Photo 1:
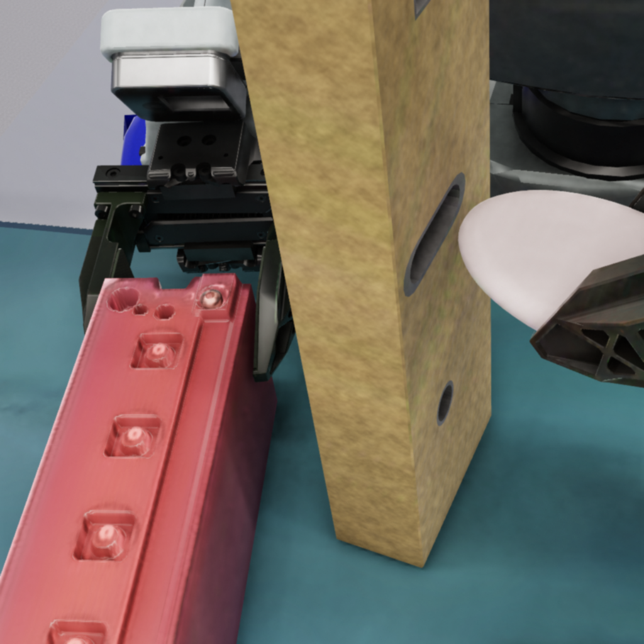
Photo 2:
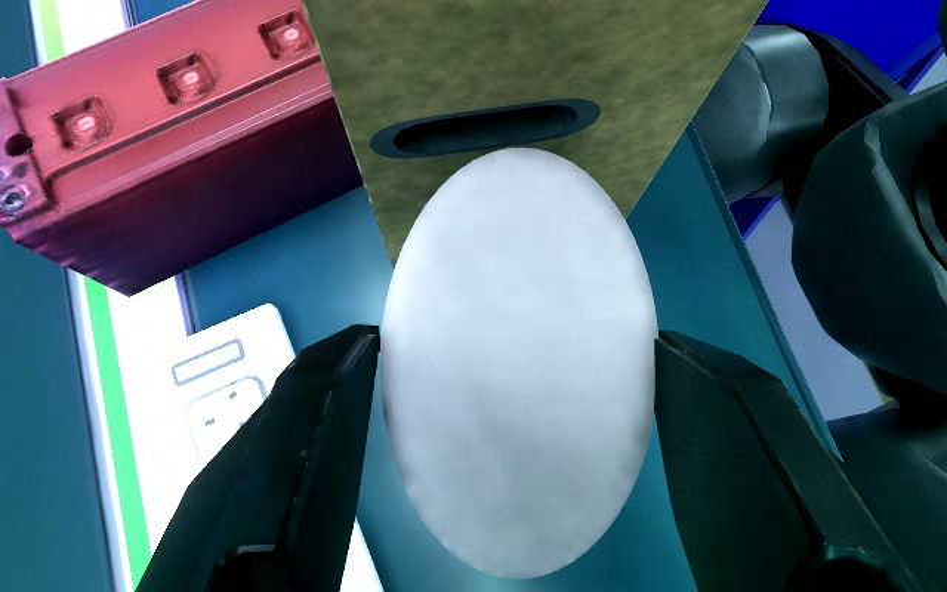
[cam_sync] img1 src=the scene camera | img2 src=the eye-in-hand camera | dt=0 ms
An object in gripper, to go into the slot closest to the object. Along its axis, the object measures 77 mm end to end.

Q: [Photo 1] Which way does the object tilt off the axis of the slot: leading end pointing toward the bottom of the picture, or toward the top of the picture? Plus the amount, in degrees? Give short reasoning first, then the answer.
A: Leading end at (467, 215)
30 mm back along its center line: (568, 259)
If it were straight, that would be at (577, 237)
The difference has a component of 24.1 px toward the bottom of the picture
At about 3.91 px/mm, that's 24.1 / 3.91 = 6.2 mm
Its tail end leans asin(6.2 / 30) = 12° that way, so its leading end points toward the top of the picture
So: up, 12 deg
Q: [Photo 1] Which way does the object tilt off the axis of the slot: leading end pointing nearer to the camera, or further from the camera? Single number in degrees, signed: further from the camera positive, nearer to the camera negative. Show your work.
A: If it were straight, the object would be seen about 74° from end-on
It's seen about 71° from end-on
Its tail end leans 74 - 71 = 3° nearer to the camera, so its leading end points further from the camera
So: +3
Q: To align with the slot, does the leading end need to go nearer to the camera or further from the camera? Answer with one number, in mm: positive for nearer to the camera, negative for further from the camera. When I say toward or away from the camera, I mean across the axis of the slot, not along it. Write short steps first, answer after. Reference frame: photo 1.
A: Photo 1: leading end at (467, 215), slot at (436, 232)
Photo 2: leading end at (523, 148), slot at (486, 130)
Let g be the gap along the axis, d the offset away from photo 1's camera, and s the offset downward in photo 1
s ≈ -6.3 mm
In photo 1 it looks 7.2 mm out along the axis: 0.95 g + 0.3 d = 7.2
In photo 2 it looks 6.4 mm across the axis (right is positive): 0.64 d - 0.77 s = 6.4
Solving: g = 6.8 mm, d = 2.4 mm
So: +2.4
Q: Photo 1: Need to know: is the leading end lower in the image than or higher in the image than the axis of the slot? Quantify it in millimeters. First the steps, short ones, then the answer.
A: Leading end at (467, 215), slot at (436, 232)
Gap along the axis ≈ 6.8 mm
Pushed straight in, it lands at (443, 210)
Its miss has a component of 23.3 px toward the top of the picture
Scale that way ≈ 3.72 px/mm
Offset = 23.3 / 3.72 = 6.3 mm
So: higher, 6.3 mm
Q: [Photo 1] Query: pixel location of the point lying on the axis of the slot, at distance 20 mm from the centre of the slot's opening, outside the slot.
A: (507, 247)
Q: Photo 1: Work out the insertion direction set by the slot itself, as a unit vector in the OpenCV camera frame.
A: [-0.90, -0.23, 0.38]
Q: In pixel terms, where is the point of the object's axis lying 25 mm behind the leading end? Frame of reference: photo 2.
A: (521, 276)
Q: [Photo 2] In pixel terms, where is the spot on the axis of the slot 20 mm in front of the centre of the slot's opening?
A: (503, 222)
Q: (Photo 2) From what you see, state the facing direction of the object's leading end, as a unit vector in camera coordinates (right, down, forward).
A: [0.03, -0.98, 0.18]
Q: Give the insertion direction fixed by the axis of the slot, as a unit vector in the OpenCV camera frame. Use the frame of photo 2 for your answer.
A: [-0.16, -0.95, 0.27]
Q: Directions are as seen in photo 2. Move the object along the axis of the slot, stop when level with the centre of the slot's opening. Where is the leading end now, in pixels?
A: (517, 117)
